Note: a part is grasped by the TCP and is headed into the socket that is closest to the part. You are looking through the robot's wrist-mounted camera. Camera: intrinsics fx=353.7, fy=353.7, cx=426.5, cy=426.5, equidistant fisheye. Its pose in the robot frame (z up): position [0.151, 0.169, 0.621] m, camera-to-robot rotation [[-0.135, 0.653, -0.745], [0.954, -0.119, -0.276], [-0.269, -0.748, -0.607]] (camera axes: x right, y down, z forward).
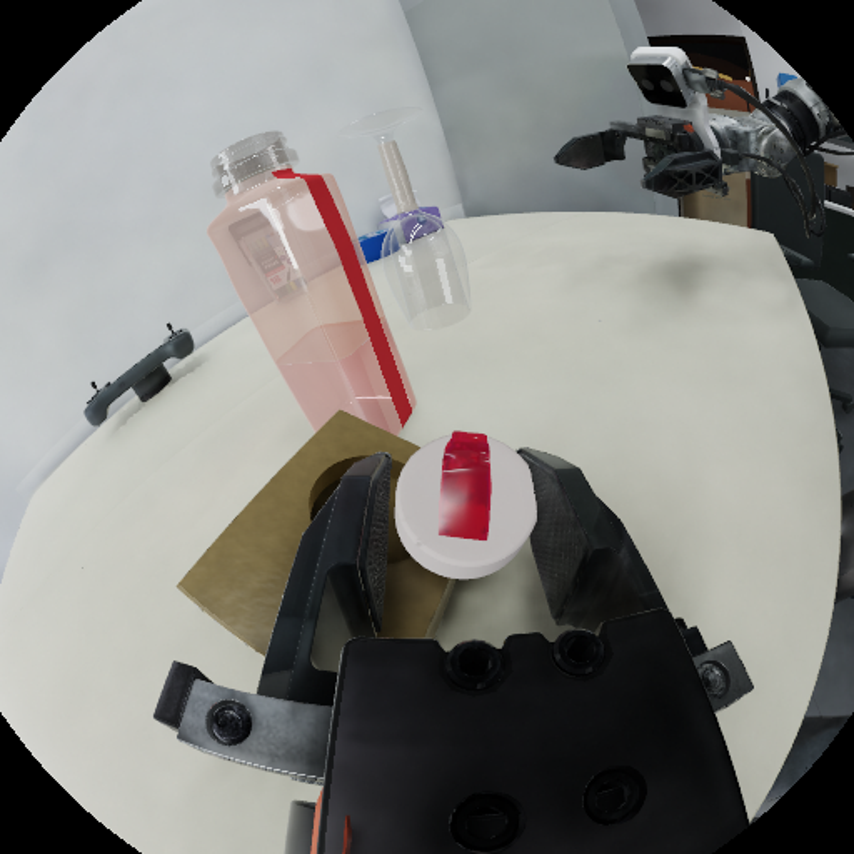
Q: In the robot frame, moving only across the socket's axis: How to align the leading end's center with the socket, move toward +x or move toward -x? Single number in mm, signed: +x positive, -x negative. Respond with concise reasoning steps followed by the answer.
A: Move to the right ≈ -26.1 mm, along [0.13, 0.87, -0.47]
Move further from the camera ≈ -1.7 mm, along [-0.99, 0.11, -0.06]
x: -26.1 × 0.13 + -1.7 × -0.99 = -1.7 mm
Final answer: -1.7
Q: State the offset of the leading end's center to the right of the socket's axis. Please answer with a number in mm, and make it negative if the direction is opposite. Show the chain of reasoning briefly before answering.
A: Leading end at (463, 511), socket at (374, 504)
Gap along the axis ≈ 10.0 mm
Pushed straight in, it lands at (454, 528)
Its miss has a component of 83.3 px to the right
Scale that way ≈ 3.2 px/mm
Offset = 83.3 / 3.2 = 26.0 mm
Final answer: +26.0
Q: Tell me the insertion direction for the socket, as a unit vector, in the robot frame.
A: [0.00, -0.47, -0.88]
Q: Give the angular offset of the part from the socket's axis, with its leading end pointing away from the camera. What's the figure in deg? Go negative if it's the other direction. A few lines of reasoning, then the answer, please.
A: If it were straight, the part would be seen about 38° from end-on
It's seen about 20° from end-on
Its tail end leans 38 - 20 = 18° nearer to the camera, so its leading end points further from the camera
Final answer: +18
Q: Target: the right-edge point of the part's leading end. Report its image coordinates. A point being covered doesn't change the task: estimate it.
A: (528, 529)
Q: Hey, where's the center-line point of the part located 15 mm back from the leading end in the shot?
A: (469, 492)
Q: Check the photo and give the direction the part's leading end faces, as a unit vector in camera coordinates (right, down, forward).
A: [-0.01, 0.54, 0.84]
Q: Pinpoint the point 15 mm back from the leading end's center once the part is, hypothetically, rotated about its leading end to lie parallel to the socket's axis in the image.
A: (480, 480)
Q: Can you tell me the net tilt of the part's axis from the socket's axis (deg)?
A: 19°
